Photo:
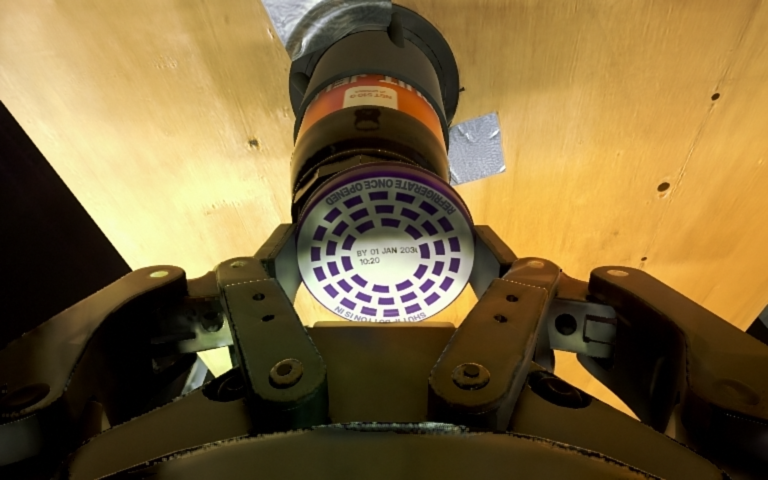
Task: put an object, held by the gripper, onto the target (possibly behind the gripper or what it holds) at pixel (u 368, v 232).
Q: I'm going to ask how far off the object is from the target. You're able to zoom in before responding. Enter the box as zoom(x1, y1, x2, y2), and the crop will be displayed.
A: zoom(240, 60, 570, 390)
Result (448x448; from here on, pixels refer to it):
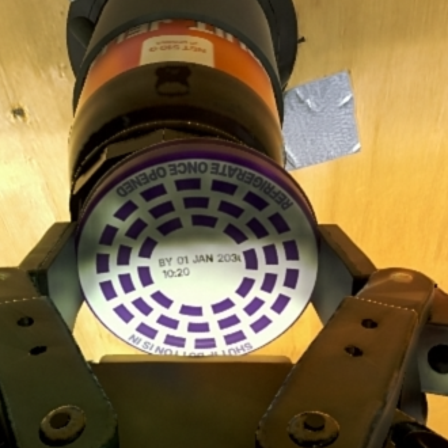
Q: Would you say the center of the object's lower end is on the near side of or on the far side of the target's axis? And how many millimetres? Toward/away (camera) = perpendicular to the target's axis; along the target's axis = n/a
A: Far side, 1 mm
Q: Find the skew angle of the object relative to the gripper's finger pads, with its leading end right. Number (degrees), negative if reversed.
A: 0
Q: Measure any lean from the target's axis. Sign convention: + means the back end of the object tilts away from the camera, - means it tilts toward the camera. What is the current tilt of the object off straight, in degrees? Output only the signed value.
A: -11
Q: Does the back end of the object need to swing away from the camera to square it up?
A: Yes
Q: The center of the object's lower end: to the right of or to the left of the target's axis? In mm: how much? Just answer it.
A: Right, 6 mm
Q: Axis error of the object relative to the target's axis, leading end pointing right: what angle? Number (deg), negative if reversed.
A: 1
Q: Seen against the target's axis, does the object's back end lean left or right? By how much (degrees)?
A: Left, 1 deg
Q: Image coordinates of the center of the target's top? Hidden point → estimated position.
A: (174,234)
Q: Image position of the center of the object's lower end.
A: (197,252)
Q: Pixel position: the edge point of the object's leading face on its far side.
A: (195,344)
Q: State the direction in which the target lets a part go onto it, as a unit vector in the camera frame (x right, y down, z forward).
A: [-0.01, -0.67, 0.75]
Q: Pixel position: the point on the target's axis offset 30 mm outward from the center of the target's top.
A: (172,314)
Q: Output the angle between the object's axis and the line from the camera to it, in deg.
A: 32 deg
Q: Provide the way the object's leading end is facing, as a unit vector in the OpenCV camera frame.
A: [0.01, -0.51, 0.86]
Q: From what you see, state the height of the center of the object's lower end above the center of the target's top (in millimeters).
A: 7 mm
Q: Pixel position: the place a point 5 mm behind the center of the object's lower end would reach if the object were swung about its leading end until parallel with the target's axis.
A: (197,265)
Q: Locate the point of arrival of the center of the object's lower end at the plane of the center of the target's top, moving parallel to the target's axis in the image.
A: (197,235)
